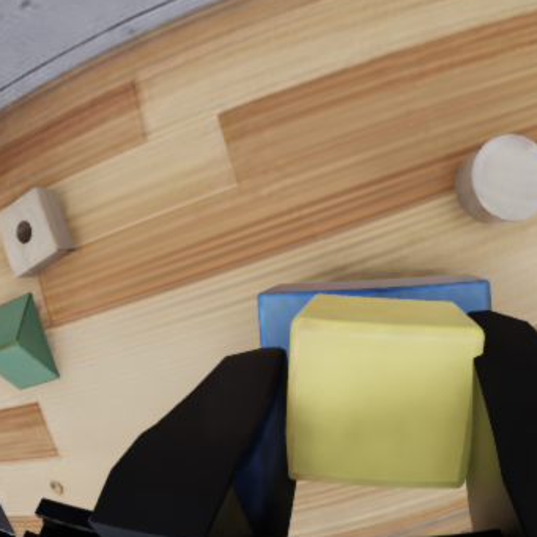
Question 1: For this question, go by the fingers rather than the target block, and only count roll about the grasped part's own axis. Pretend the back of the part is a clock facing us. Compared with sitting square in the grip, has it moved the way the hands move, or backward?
It has moved the way the hands move, 7°.
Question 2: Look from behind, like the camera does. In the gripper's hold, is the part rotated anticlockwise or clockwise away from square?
It's rotated clockwise by 7 degrees.
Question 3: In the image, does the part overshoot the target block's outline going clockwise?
Yes.
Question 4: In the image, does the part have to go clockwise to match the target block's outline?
No.
